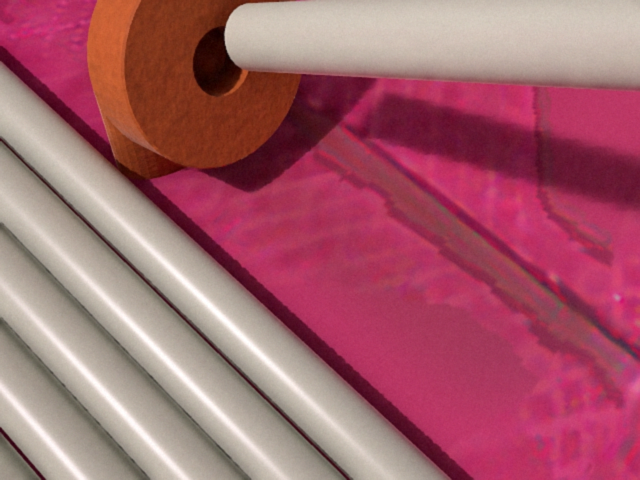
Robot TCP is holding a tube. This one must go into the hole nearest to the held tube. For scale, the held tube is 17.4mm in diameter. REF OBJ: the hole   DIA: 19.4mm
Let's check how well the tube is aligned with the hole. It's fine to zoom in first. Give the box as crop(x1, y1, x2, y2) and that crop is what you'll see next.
crop(100, 0, 400, 300)
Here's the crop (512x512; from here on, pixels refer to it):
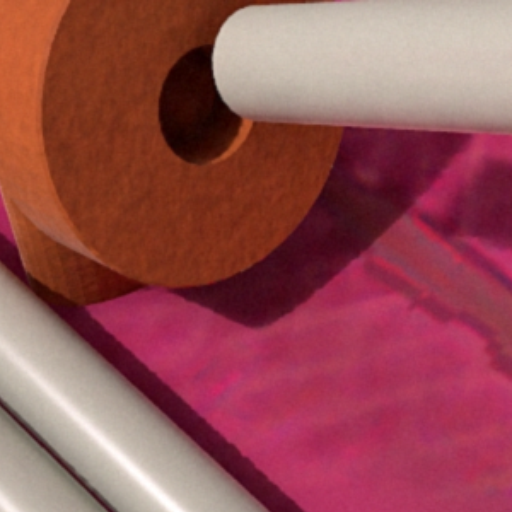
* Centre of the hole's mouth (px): (208, 105)
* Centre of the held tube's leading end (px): (258, 64)
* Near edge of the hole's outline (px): (160, 92)
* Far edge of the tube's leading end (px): (300, 76)
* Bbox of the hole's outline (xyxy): [158, 44, 256, 165]
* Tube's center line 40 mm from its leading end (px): (441, 64)
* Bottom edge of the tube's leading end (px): (249, 120)
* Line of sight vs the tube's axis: 38°
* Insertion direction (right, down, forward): [-0.67, -0.34, 0.66]
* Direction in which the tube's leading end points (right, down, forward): [-0.68, -0.19, 0.71]
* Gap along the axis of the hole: 9 mm
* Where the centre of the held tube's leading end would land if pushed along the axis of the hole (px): (222, 54)
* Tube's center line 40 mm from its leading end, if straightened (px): (437, 111)
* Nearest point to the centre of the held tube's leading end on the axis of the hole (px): (243, 116)

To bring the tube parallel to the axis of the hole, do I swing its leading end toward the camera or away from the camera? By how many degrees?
Toward, 2°

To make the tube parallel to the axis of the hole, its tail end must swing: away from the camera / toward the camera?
Away

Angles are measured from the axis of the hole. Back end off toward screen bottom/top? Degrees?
Toward screen top, 9°
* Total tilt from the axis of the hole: 9°
